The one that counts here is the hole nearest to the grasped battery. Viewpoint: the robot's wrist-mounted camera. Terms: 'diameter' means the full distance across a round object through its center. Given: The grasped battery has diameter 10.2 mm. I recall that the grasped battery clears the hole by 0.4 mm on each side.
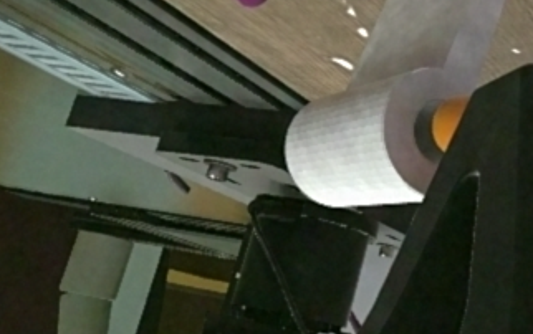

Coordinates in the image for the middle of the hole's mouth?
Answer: (440, 132)
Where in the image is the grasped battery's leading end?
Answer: (459, 126)
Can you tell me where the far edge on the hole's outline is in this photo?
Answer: (466, 128)
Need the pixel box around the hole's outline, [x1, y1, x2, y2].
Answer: [413, 101, 466, 164]
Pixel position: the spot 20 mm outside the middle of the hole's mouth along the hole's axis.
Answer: (513, 119)
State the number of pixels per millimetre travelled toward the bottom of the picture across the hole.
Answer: 5.8
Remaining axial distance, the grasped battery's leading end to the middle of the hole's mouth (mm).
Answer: 5.1 mm
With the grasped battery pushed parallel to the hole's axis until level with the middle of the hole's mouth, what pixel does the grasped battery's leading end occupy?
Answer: (441, 129)
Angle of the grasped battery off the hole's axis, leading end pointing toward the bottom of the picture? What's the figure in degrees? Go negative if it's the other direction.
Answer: -6.1
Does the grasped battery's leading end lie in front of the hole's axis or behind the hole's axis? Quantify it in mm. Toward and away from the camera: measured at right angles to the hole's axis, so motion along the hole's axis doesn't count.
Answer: 0.4 mm behind
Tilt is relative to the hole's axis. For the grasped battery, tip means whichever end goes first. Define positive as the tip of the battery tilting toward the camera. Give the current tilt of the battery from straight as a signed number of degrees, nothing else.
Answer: -11.1
